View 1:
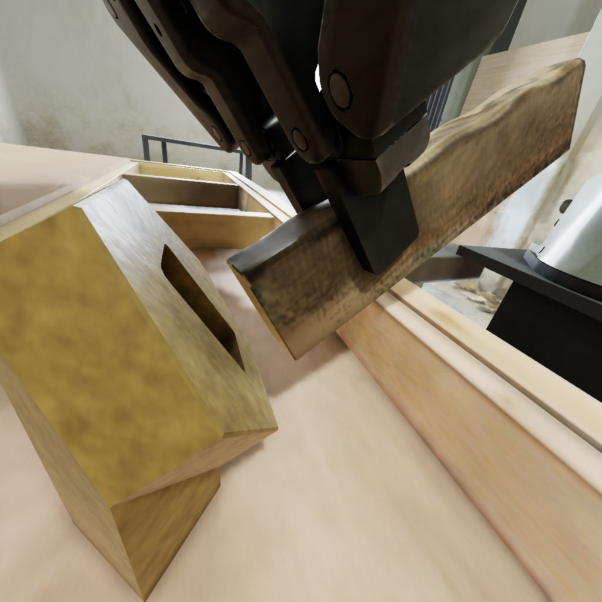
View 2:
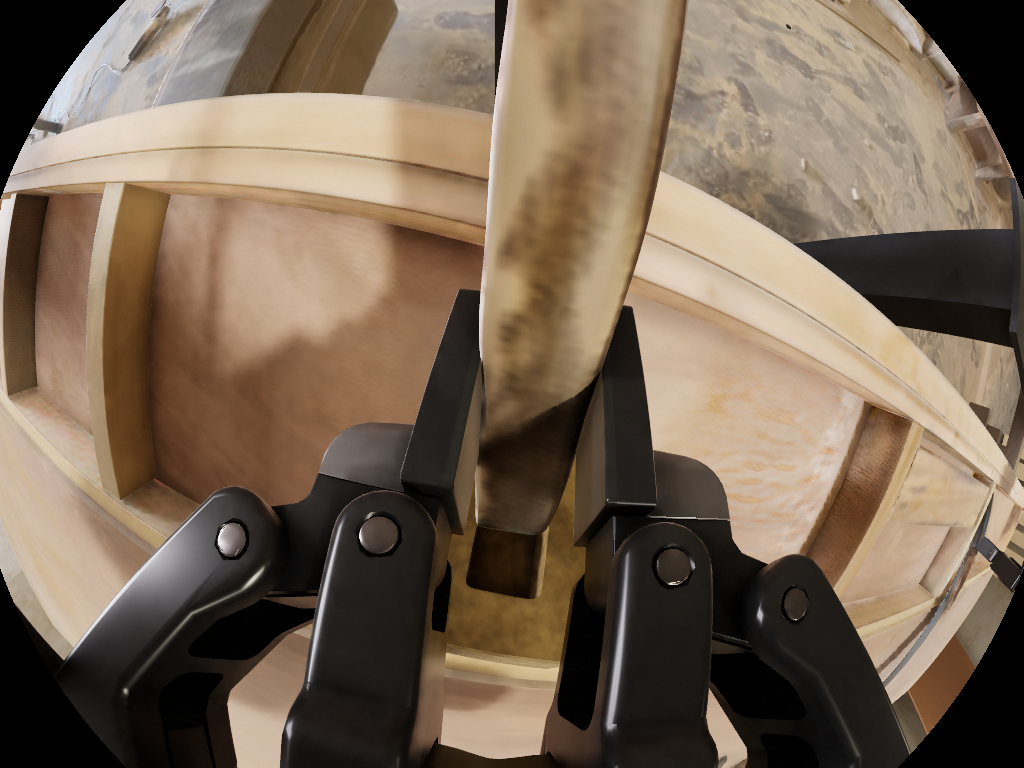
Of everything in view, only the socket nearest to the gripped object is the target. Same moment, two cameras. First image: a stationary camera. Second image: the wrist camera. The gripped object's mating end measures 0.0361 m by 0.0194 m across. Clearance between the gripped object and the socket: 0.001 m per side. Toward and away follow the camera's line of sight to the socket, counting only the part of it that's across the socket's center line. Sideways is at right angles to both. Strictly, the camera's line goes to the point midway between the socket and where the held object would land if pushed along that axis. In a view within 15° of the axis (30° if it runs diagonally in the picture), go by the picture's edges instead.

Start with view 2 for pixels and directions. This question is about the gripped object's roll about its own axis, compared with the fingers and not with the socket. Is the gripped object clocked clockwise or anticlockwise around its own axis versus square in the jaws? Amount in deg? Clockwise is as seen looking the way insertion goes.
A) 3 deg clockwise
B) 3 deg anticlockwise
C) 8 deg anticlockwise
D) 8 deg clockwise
A
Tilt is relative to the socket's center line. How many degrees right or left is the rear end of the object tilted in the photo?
9° left.
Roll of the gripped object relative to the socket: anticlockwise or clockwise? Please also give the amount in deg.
0 deg
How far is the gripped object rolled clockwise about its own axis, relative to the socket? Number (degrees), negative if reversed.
0
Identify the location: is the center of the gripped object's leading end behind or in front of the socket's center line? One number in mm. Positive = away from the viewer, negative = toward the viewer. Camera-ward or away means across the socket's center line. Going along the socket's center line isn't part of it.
10.4
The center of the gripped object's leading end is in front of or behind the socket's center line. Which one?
Behind
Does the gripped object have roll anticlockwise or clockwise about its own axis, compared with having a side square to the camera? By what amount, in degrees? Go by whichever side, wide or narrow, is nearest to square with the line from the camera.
2 deg anticlockwise
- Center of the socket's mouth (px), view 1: (206, 309)
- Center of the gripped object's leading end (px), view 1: (261, 312)
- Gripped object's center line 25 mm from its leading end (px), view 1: (321, 270)
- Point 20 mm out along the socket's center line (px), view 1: (267, 275)
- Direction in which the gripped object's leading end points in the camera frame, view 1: [-0.79, 0.57, -0.23]
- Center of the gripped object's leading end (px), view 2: (520, 475)
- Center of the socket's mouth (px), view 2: (512, 532)
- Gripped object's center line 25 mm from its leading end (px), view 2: (531, 414)
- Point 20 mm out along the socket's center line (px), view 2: (533, 502)
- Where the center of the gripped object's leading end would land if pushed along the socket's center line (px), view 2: (509, 496)
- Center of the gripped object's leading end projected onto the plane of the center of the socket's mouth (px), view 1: (227, 331)
